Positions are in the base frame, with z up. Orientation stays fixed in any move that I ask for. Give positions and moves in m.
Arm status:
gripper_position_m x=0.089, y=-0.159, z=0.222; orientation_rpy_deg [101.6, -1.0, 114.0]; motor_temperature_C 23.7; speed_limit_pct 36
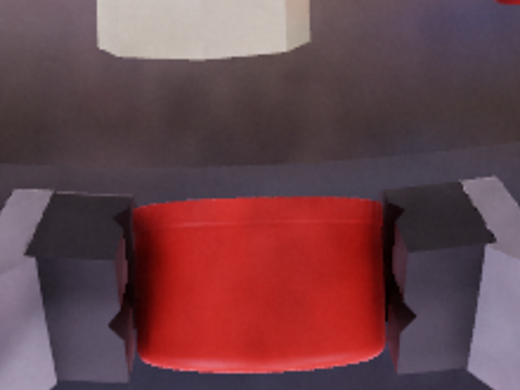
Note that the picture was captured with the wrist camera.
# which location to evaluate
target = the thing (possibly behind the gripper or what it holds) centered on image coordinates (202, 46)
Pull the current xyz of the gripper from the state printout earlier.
x=0.089, y=-0.159, z=0.222
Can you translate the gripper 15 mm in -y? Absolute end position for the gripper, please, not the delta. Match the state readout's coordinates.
x=0.089, y=-0.174, z=0.222
